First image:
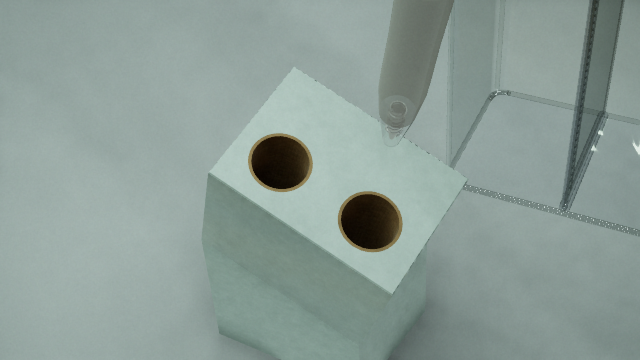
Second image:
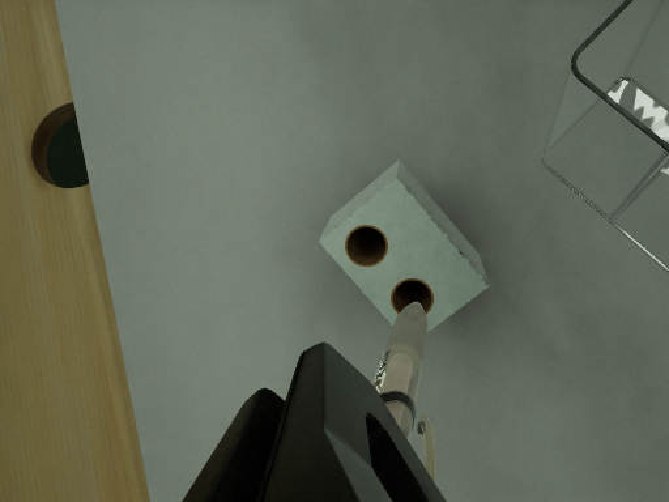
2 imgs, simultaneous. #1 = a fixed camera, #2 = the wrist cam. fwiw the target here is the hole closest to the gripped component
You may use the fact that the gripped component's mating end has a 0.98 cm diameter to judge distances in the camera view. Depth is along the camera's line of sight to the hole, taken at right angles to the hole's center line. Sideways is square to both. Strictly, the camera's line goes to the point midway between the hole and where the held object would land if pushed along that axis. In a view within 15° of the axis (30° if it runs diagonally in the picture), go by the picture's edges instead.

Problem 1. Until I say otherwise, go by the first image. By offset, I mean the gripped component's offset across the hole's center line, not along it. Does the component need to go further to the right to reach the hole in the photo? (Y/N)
Y
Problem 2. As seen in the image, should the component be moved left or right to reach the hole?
Right
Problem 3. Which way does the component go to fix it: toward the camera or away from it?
Toward the camera, 6 mm.
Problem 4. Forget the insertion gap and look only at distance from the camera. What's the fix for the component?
Move it toward the camera.
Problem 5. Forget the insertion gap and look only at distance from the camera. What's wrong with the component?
Too far from the camera.
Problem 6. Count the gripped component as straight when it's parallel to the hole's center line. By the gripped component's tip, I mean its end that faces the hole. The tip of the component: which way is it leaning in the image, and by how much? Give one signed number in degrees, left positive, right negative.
-6°
